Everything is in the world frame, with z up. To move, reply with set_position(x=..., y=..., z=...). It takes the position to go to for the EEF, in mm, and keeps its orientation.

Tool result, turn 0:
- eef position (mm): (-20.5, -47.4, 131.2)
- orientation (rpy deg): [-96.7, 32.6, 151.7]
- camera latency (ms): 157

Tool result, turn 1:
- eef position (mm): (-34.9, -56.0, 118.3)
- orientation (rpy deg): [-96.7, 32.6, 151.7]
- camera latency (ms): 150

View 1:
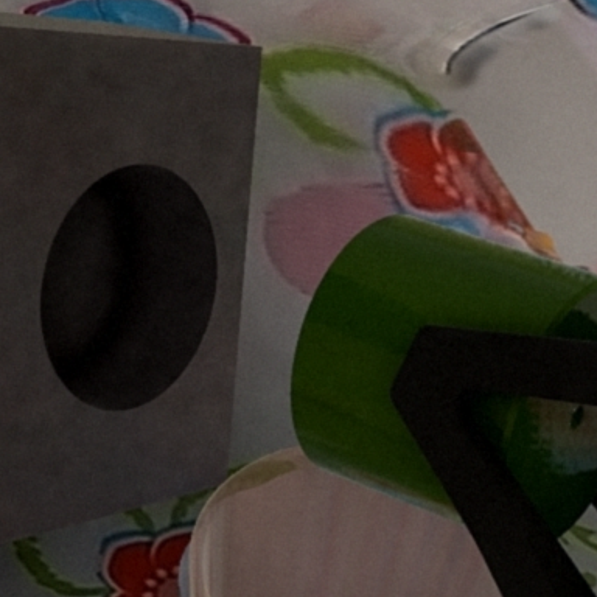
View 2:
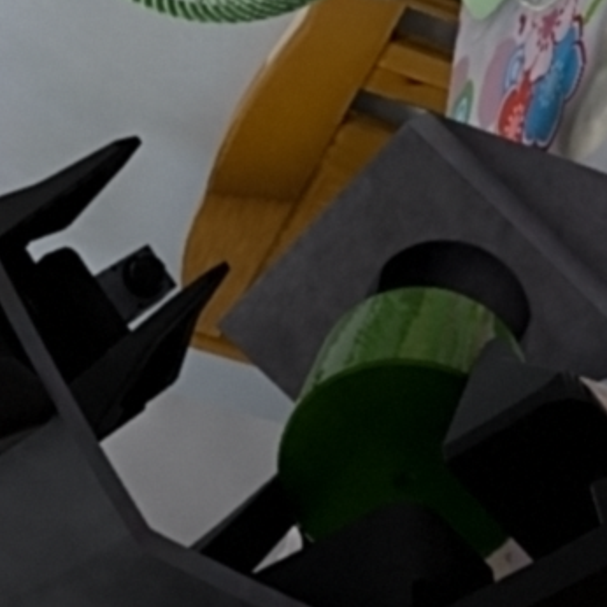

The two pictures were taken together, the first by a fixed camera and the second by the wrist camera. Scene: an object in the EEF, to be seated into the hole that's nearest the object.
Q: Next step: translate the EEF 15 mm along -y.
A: set_position(x=-34.9, y=-71.0, z=118.3)
